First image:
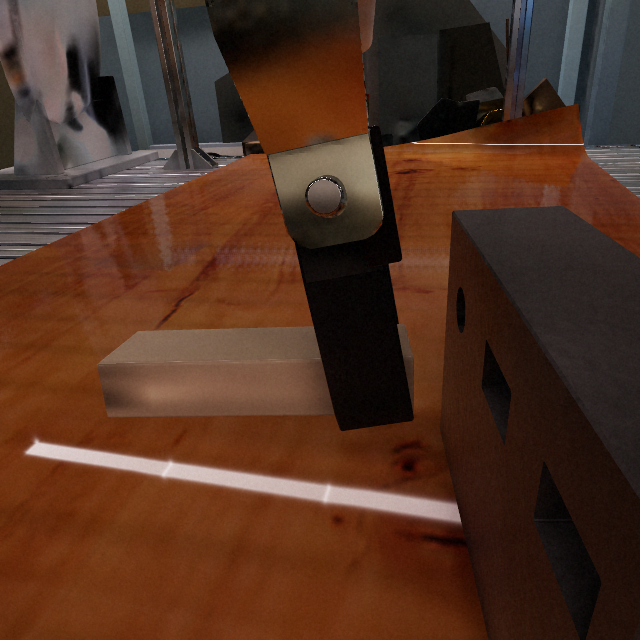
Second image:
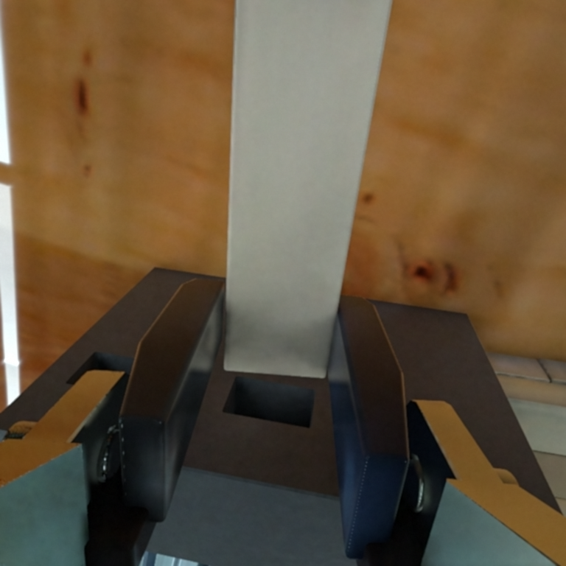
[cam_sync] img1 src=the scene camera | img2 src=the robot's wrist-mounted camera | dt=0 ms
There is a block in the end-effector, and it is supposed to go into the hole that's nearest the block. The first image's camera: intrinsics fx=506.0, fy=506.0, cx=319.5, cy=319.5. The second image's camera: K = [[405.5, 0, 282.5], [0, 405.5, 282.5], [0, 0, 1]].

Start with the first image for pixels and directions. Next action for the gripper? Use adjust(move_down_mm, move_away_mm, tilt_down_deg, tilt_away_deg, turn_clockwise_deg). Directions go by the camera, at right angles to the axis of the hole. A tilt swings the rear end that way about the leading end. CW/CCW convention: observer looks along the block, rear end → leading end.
adjust(6.2, 3.0, 0, 0, 8)
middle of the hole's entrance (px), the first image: (494,389)
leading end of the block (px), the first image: (409,366)
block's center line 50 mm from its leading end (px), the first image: (215,369)
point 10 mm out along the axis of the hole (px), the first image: (454,390)
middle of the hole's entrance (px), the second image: (270,400)
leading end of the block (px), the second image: (275,356)
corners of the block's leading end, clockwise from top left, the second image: (231,335), (321,342), (325,379), (223,371)
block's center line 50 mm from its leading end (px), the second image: (296,149)
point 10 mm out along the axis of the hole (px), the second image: (273,373)
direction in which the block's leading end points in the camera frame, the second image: [-0.09, 0.88, 0.46]
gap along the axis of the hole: 21.4 mm
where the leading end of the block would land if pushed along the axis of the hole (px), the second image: (269,418)
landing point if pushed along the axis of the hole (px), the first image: (496,364)
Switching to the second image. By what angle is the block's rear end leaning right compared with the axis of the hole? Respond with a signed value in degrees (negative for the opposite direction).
0
